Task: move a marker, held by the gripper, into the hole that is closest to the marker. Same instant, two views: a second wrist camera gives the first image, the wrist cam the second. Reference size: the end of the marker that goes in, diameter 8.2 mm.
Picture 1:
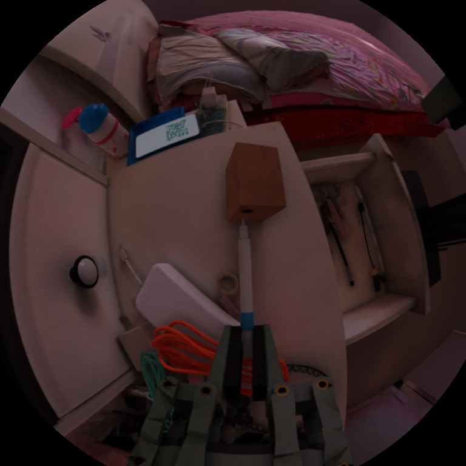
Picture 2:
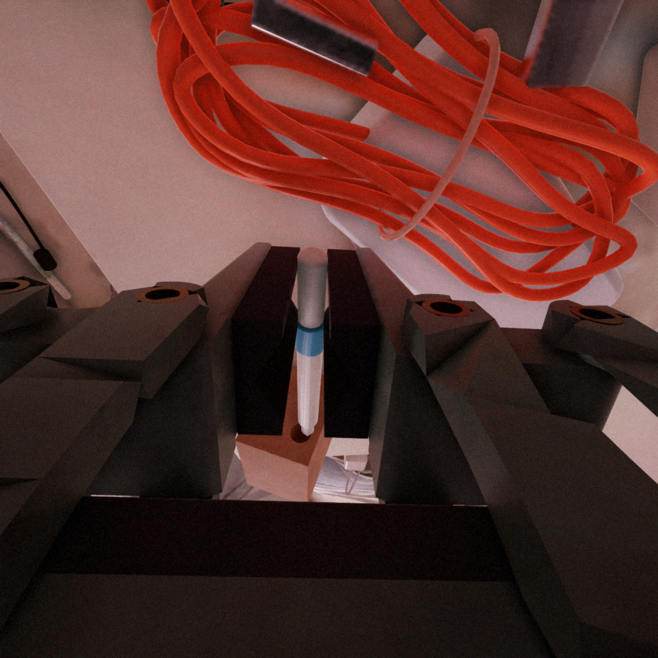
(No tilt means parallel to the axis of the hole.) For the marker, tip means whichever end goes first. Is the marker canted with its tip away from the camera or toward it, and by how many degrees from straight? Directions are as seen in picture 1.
Tip away from the camera, 3°
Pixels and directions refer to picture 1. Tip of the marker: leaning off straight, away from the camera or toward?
Away
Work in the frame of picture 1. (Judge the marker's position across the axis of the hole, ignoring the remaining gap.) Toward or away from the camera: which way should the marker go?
Away from the camera
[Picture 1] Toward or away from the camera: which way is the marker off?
Toward the camera
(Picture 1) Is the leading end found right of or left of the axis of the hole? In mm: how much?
3.5 mm left
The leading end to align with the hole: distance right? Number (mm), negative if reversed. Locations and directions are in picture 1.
3.5
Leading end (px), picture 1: (243, 218)
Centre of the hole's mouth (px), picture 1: (247, 211)
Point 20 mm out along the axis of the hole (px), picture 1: (248, 237)
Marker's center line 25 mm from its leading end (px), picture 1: (244, 252)
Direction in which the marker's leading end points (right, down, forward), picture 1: [-0.03, -0.98, 0.22]
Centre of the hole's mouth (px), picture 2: (300, 433)
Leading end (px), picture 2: (307, 434)
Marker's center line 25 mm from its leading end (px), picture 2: (308, 408)
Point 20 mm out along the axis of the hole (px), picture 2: (300, 410)
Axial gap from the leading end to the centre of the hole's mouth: 6.0 mm
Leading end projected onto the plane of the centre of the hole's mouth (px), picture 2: (307, 441)
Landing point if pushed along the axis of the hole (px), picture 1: (242, 210)
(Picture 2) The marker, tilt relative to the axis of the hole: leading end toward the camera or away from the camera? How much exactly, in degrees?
3° away
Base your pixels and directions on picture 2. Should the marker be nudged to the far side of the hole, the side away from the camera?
Yes
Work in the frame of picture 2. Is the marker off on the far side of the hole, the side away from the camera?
No
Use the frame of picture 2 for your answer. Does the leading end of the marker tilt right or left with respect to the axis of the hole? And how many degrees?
0°
